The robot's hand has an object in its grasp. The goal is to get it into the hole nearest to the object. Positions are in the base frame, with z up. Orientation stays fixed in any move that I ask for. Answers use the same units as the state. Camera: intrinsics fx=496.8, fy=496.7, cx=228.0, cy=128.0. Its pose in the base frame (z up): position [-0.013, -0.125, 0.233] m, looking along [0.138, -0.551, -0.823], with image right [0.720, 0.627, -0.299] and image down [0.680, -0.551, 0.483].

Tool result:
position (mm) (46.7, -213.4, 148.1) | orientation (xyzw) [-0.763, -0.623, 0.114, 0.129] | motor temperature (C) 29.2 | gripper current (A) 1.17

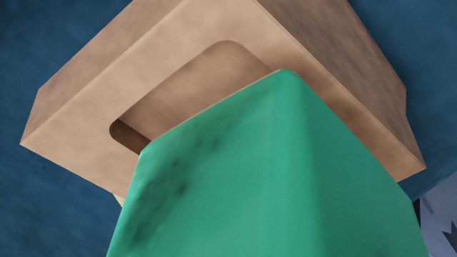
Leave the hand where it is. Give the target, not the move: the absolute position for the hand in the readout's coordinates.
(46.7, -213.4, 148.1)
